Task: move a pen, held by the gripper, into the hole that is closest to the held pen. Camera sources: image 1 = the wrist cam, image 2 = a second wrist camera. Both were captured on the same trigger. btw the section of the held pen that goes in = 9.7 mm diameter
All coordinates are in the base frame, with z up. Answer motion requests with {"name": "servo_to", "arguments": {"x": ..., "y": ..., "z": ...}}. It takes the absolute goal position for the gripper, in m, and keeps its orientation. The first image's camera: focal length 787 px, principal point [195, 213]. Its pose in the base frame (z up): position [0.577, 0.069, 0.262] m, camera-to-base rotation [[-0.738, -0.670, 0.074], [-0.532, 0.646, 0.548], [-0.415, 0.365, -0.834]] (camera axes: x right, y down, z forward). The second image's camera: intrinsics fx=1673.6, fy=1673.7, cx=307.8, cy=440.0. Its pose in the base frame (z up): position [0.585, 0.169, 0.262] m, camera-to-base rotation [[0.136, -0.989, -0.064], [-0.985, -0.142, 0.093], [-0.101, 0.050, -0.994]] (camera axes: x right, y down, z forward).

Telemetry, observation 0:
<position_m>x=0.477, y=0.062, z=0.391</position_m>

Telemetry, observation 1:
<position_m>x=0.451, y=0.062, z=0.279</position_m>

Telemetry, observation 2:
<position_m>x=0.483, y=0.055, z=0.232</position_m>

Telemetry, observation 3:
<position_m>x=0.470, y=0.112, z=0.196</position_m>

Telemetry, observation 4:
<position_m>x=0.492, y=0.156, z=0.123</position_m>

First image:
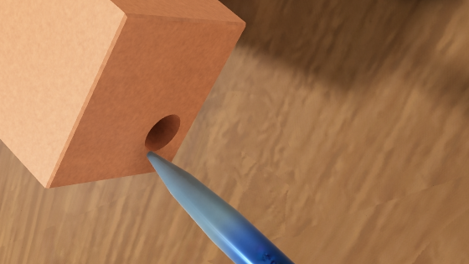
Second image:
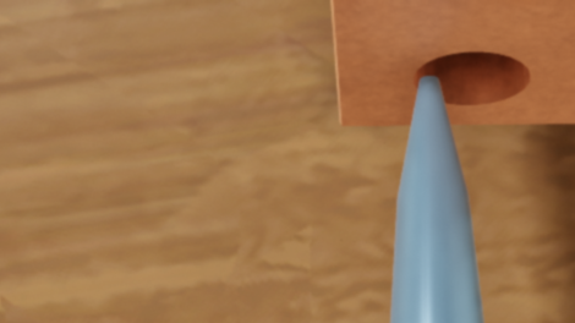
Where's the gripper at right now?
x=0.492, y=0.156, z=0.123
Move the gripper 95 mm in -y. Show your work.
Now at x=0.492, y=0.156, z=0.123
Move by x=0.000, y=-0.095, z=0.000
x: 0.492 + 0.000 = 0.492
y: 0.156 - 0.095 = 0.061
z: 0.123 + 0.000 = 0.123
Answer: {"name": "servo_to", "arguments": {"x": 0.492, "y": 0.061, "z": 0.123}}
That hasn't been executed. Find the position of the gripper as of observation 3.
x=0.470, y=0.112, z=0.196
